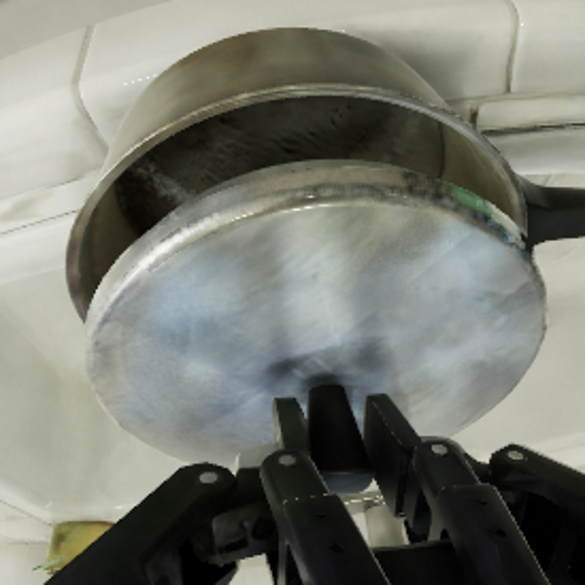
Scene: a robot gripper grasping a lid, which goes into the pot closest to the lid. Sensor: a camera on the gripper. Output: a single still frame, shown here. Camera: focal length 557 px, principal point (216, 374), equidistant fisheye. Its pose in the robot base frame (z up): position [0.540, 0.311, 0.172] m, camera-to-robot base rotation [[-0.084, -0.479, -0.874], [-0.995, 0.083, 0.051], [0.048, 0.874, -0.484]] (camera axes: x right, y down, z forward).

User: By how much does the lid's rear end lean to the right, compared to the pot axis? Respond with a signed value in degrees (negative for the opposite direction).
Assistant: 0.0
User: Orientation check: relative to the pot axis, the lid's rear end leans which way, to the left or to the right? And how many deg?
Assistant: 0.0°
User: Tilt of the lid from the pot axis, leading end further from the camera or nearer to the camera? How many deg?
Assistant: 5.1° further
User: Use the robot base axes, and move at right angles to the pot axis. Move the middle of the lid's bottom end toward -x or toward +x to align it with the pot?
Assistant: +x
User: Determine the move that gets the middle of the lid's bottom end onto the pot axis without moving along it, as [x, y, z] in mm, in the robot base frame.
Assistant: [11.9, 3.6, 0.0]
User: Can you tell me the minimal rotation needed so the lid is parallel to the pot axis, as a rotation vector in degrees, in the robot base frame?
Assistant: [1, -5, 0]
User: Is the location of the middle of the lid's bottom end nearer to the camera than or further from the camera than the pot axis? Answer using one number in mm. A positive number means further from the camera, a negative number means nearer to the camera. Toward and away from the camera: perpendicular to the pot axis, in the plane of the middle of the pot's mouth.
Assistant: 12
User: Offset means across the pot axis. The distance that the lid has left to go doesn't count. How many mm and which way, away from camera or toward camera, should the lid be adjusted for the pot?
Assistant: 12 mm toward the camera.
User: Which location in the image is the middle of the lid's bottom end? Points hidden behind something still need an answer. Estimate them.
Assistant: (315, 326)
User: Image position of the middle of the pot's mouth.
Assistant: (304, 288)
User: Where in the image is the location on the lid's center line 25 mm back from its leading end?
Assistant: (325, 386)
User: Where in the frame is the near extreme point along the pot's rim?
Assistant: (265, 99)
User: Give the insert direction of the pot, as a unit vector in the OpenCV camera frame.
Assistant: [-0.05, -0.87, 0.48]
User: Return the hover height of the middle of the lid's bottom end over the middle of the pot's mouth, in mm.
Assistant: 8
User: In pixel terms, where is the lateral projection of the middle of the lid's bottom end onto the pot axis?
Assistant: (307, 307)
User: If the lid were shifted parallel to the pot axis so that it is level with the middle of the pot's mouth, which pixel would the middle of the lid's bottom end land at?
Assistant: (312, 307)
